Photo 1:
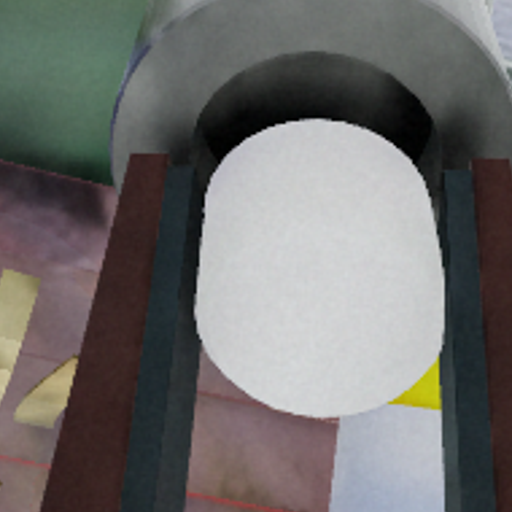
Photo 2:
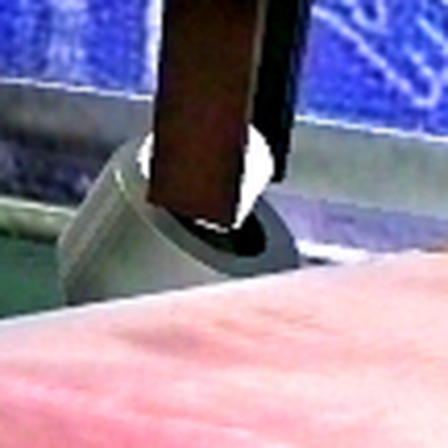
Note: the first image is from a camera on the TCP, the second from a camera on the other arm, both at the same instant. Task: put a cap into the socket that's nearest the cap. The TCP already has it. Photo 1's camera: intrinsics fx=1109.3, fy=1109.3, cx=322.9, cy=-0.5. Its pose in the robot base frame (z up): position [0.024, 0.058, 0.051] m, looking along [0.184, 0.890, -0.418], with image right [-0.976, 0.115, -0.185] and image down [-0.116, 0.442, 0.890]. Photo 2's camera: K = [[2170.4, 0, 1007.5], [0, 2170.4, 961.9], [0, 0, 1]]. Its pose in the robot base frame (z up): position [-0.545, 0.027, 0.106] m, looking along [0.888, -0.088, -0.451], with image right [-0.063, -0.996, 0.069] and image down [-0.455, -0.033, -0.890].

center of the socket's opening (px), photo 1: [316, 162]
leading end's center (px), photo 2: [191, 187]
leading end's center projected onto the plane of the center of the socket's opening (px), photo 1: [317, 208]
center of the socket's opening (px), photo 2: [211, 211]

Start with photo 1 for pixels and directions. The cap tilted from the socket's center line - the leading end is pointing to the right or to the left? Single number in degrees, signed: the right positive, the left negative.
+1

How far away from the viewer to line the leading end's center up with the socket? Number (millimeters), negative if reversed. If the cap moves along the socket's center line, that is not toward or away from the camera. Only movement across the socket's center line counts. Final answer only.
-7

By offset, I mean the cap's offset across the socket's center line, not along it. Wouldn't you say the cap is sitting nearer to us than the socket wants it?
No
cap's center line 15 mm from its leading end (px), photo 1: [314, 298]
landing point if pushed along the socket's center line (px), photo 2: [187, 192]
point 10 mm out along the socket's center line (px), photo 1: [315, 212]
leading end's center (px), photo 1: [317, 218]

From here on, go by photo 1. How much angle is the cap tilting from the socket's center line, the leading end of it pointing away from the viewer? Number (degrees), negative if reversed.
+1
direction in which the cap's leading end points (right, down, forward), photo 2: [-0.69, 0.56, 0.46]
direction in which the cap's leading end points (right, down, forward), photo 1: [0.02, -0.41, 0.91]
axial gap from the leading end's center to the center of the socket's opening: 2 mm
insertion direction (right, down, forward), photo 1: [0.00, -0.43, 0.90]
